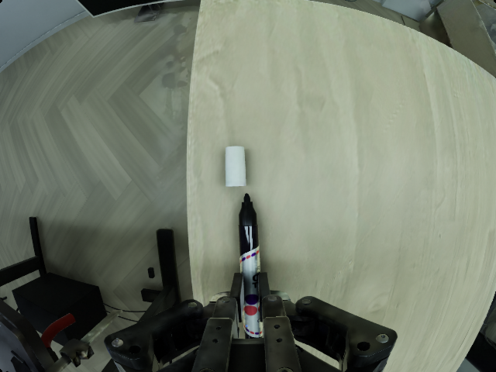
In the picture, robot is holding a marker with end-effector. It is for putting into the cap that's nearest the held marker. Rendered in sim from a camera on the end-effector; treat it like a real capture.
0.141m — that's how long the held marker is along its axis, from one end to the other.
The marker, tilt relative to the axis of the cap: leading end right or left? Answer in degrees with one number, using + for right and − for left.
-1
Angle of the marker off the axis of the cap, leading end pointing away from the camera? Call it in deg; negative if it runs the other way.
+5
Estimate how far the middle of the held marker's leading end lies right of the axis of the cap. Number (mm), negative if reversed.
+8
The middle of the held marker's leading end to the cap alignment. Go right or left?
Left
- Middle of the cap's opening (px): [235, 185]
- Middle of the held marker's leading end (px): [246, 193]
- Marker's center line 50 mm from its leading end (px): [249, 259]
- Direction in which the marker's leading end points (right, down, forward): [-0.05, -1.00, 0.07]
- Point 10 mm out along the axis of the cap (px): [236, 199]
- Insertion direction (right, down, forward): [-0.03, -1.00, -0.03]
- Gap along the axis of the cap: 6 mm
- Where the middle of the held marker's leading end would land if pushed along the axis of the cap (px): [246, 185]
